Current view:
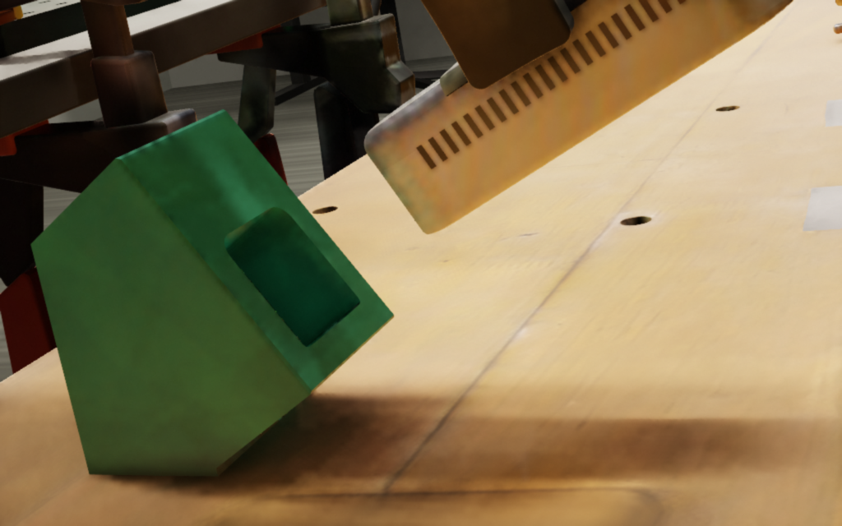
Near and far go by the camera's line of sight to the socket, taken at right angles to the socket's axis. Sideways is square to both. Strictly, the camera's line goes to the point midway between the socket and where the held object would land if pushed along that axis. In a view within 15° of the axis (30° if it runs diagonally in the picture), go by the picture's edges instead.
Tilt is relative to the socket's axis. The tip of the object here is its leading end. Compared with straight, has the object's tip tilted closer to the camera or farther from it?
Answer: Closer to the camera.
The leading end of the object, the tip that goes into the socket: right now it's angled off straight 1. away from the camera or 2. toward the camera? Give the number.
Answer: 2
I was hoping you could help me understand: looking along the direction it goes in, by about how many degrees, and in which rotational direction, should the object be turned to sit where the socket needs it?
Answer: 4.8° clockwise
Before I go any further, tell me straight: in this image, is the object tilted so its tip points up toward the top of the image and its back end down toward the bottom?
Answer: Yes
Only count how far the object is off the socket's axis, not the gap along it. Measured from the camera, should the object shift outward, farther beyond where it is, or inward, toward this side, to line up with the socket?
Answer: Inward
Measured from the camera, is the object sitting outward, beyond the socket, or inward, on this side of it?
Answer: Outward
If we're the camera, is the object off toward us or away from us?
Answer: away from us
